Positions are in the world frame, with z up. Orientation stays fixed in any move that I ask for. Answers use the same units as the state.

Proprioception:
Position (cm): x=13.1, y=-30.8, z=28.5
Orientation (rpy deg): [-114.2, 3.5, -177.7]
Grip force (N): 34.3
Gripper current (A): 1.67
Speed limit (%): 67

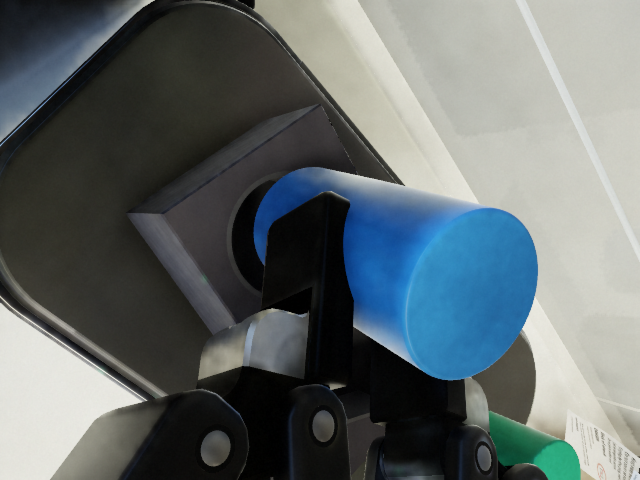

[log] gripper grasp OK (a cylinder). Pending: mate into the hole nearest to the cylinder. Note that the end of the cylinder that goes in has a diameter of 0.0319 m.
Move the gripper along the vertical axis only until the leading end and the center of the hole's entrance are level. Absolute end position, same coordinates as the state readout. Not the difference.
x=13.1, y=-30.8, z=27.9
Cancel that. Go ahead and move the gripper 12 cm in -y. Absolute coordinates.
x=13.1, y=-42.8, z=28.5
